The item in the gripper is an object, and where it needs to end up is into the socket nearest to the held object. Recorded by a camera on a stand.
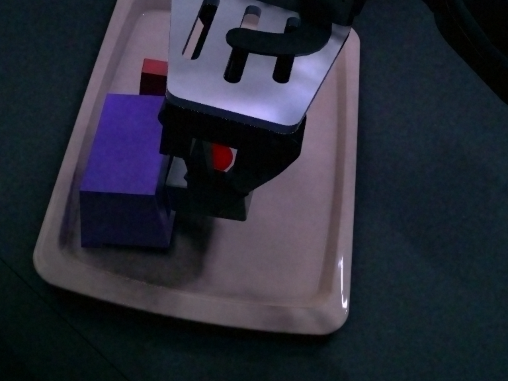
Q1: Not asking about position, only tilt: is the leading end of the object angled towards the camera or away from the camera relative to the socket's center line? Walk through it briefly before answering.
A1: If it were straight, the object would be seen about 78° from end-on
It's seen about 76° from end-on
Its rear end leans 78 - 76 = 2° towards the camera, so its leading end points away from the camera
So: away
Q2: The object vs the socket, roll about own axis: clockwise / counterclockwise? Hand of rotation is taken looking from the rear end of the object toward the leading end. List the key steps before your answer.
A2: Across its leading end, its midline runs from (167, 198) to (185, 137)
Matched to the socket, that would run from (167, 199) to (185, 136)
So it's rolled about 2° clockwise
So: clockwise
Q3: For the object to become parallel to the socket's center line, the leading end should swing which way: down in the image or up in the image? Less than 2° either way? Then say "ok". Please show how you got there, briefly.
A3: Leading end at (176, 166)
10 mm back along its center line: (197, 169)
If it were straight, that would be at (197, 167)
The difference has a component of 1.2 px down in the image
At about 2.13 px/mm, that's 1.2 / 2.13 = 0.6 mm
Its rear end leans asin(0.6 / 10) = 3° that way, so its leading end points up in the image
So: down
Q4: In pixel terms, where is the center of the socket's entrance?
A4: (172, 174)
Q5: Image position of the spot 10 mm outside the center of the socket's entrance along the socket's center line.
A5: (193, 175)
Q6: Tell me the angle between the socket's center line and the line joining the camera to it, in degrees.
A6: 78
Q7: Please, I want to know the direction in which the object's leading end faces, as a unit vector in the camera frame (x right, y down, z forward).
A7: [-0.98, -0.12, 0.14]
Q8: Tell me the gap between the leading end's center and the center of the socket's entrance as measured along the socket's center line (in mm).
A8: 1.3
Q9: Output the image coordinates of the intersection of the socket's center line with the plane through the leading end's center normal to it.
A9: (174, 174)
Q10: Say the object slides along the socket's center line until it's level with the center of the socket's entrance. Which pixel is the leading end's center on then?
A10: (174, 166)
